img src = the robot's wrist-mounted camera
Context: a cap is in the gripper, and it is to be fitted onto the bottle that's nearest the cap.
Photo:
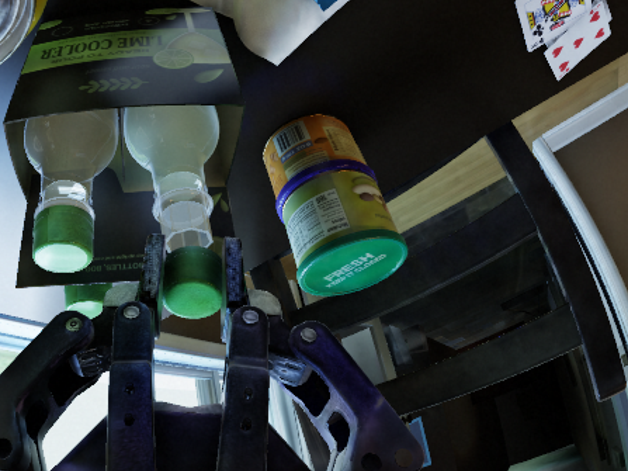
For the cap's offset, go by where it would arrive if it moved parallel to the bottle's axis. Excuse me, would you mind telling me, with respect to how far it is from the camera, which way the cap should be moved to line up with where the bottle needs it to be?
Nearer the camera
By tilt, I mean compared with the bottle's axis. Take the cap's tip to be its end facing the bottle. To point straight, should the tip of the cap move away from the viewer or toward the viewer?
toward
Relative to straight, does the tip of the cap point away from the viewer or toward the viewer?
away
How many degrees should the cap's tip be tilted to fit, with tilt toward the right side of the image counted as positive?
-8°
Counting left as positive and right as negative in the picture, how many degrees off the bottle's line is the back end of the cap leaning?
8°
